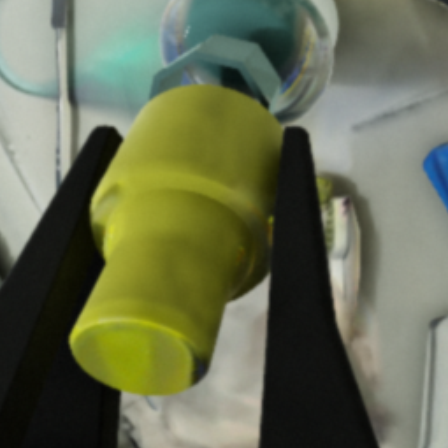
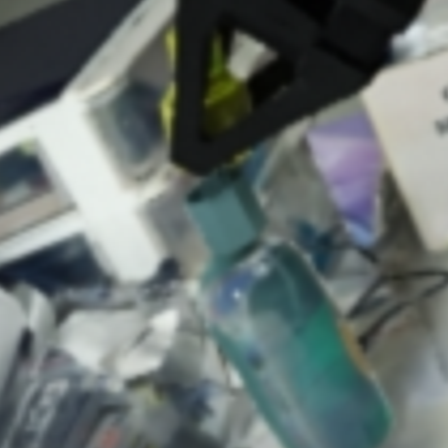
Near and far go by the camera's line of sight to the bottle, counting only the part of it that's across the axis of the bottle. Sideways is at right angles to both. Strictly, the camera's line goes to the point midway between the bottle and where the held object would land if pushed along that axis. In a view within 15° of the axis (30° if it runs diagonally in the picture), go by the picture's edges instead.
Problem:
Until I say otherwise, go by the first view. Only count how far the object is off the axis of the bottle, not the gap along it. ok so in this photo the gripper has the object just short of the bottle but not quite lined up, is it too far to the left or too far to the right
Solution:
too far to the right
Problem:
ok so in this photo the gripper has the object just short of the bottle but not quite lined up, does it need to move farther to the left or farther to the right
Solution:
farther to the left
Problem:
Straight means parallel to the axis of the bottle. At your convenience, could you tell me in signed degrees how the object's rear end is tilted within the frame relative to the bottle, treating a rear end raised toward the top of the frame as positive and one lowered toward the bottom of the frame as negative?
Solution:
-15°
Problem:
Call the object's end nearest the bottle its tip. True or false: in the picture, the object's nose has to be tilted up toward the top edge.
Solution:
False
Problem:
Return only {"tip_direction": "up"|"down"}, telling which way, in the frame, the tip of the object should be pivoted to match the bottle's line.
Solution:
{"tip_direction": "down"}
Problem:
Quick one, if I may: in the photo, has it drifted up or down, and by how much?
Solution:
Down, 5 mm
